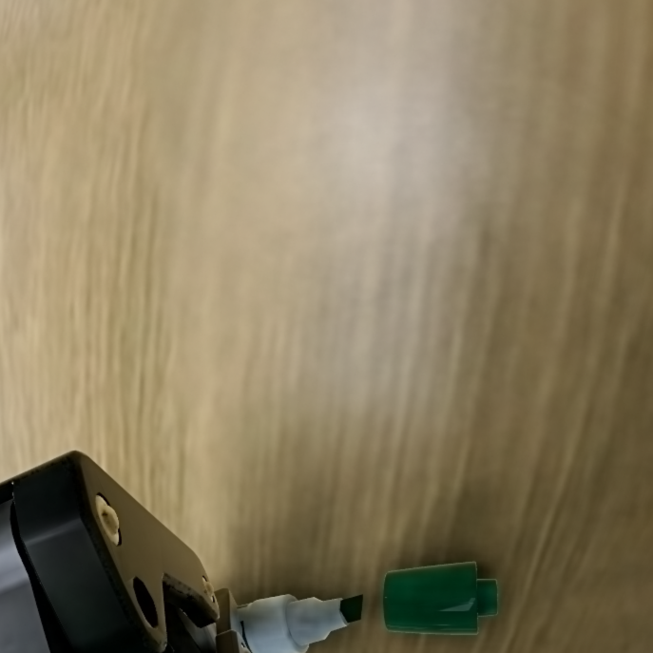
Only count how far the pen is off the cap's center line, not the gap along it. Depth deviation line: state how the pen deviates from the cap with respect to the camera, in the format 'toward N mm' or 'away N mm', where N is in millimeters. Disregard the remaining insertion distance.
toward 9 mm
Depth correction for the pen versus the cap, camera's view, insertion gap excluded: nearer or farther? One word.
farther
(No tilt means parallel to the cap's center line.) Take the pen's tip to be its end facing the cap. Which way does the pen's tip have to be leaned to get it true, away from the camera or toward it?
Away
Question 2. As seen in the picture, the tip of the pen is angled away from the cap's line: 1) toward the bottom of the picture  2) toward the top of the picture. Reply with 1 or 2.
2
